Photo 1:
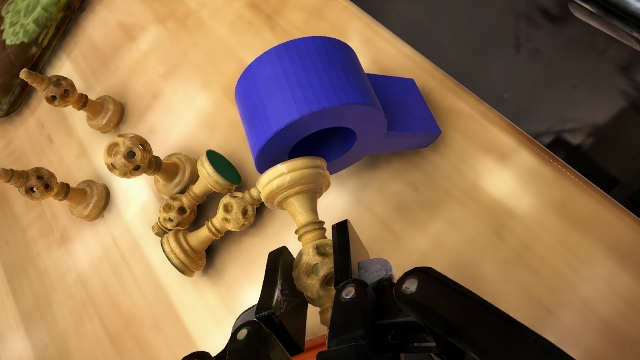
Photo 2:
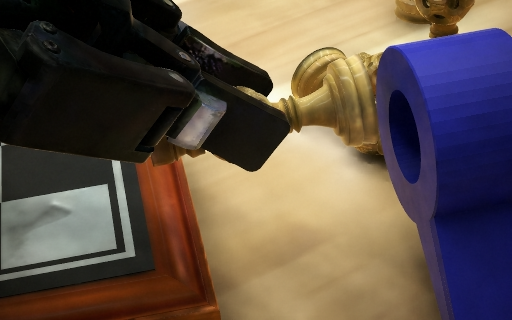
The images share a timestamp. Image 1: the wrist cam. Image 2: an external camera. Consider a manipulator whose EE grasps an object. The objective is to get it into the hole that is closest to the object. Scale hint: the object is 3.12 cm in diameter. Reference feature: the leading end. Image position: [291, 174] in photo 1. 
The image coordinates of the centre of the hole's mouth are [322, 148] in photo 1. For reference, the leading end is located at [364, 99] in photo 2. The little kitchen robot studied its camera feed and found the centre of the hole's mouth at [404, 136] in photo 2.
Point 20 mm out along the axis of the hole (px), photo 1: [337, 187]
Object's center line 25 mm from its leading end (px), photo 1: [310, 228]
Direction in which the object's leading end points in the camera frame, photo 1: [-0.32, -0.88, 0.35]
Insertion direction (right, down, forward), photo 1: [-0.32, -0.86, 0.41]
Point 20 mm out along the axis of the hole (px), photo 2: [346, 147]
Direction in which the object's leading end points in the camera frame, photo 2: [0.97, -0.22, 0.09]
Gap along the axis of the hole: 8.8 mm
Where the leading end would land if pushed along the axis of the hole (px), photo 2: [389, 94]
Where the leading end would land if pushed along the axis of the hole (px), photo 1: [285, 157]
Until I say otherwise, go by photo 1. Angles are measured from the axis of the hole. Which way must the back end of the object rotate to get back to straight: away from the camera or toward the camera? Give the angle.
Toward the camera, 3.8°
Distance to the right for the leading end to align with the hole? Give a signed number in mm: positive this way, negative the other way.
+16.6
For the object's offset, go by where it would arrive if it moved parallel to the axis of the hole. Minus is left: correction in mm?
16.6 mm
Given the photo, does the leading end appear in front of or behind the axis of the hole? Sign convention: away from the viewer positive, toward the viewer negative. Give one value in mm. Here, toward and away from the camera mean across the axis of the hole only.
-3.7
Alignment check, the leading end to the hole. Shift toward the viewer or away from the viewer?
Away
